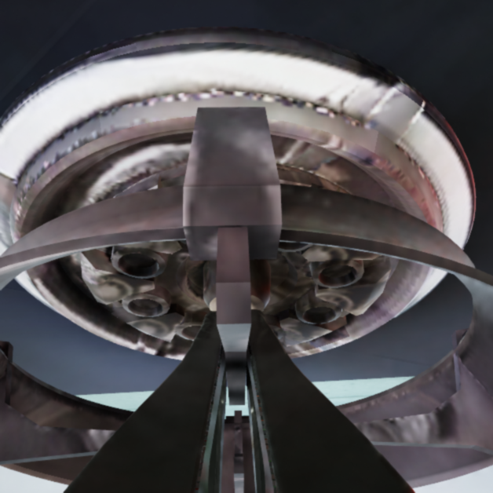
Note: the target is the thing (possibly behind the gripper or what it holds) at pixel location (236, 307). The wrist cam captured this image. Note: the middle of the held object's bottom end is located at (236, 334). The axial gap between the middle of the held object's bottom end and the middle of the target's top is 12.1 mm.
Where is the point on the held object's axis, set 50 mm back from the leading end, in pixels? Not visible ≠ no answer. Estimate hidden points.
(238, 451)
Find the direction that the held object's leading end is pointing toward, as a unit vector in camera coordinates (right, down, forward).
[-0.04, -0.78, 0.63]
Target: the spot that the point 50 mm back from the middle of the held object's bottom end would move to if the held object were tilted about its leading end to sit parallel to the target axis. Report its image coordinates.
(234, 451)
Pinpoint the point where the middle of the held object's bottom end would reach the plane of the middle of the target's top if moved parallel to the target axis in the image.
(236, 311)
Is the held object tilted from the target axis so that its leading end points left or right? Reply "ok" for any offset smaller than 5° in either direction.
ok
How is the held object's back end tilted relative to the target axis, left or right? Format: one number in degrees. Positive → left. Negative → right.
-2
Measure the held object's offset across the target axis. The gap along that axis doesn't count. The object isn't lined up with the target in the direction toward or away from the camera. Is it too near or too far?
Too far
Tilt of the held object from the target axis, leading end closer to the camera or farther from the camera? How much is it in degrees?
Farther, 1°
